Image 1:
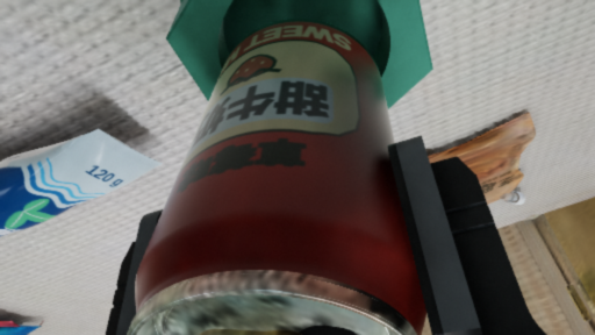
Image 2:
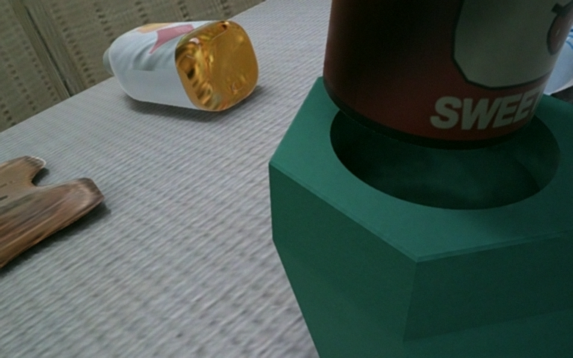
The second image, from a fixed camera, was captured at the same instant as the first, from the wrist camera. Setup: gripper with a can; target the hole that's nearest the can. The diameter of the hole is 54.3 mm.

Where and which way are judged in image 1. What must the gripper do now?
Tilt the can's tail end 4° to the right and 4° away from the viewer, pivoting on its leading end. Move the can 2.0 mm to the right and 11.3 mm toward the viewer. Then guide it straight in.
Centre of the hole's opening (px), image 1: (304, 55)
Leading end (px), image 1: (300, 97)
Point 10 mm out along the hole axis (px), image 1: (305, 71)
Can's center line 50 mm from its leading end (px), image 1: (290, 208)
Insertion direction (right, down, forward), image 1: [-0.02, -0.69, 0.72]
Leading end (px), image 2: (425, 88)
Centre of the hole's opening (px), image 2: (441, 135)
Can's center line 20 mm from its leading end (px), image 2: (445, 13)
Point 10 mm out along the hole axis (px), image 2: (447, 100)
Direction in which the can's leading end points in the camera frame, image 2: [-0.07, 0.76, 0.65]
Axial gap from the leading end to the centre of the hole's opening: 7.0 mm
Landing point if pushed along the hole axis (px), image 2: (421, 111)
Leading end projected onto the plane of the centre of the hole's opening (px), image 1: (300, 86)

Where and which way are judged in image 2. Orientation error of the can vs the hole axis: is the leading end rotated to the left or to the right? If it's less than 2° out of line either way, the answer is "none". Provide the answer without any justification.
Left

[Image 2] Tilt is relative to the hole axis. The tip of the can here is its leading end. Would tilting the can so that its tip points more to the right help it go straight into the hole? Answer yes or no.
yes
